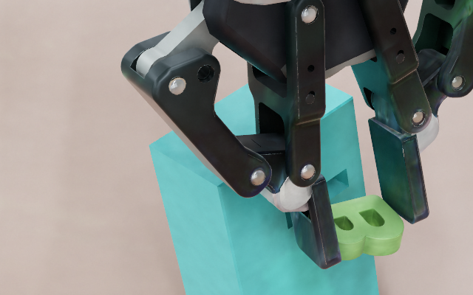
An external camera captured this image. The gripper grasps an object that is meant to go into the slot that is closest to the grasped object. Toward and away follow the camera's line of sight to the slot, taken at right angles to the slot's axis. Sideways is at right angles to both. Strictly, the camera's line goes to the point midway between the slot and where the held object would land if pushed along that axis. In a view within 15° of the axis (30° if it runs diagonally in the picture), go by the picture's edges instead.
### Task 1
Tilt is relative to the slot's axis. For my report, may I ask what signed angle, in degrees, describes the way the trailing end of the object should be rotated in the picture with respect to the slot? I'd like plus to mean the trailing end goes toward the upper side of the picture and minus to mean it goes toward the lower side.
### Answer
+15°
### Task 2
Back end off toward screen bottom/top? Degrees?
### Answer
Toward screen bottom, 15°
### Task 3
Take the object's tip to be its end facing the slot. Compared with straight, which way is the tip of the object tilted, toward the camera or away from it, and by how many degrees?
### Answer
Away from the camera, 5°
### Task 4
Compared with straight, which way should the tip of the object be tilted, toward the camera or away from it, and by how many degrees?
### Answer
Toward the camera, 5°
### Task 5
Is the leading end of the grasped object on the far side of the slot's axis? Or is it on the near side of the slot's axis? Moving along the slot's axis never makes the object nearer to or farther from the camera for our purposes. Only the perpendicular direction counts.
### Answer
Near side
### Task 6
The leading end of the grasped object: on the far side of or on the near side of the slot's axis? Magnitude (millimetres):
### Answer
2 mm to the near side
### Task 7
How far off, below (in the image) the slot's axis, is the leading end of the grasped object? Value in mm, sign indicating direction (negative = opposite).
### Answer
0
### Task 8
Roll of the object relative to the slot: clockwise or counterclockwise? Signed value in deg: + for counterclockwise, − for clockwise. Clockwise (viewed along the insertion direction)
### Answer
-13
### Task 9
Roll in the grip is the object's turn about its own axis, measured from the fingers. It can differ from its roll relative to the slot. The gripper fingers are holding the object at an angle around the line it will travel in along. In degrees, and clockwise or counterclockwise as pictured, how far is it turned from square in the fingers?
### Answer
13 degrees, clockwise
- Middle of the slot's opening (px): (317, 198)
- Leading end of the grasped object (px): (340, 210)
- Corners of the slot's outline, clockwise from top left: (284, 211), (346, 168), (349, 186), (288, 229)
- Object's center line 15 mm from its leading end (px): (361, 234)
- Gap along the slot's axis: 13 mm
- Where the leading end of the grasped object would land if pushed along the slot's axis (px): (315, 196)
